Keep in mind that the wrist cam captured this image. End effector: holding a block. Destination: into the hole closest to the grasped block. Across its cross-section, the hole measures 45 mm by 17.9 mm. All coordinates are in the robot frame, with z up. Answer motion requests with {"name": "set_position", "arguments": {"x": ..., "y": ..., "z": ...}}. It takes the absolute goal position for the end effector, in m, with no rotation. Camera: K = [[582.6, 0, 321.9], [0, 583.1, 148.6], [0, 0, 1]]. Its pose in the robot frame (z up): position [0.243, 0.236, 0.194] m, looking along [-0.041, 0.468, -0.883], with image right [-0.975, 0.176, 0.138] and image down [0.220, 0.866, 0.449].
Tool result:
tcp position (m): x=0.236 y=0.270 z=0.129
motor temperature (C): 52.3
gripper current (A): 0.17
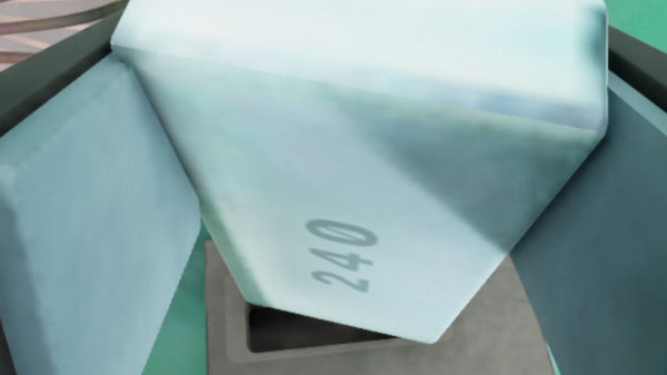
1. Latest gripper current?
0.17 A

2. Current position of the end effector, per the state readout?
x=0.236 y=0.270 z=0.129

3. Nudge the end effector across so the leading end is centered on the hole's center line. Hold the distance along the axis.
{"name": "set_position", "arguments": {"x": 0.236, "y": 0.270, "z": 0.129}}
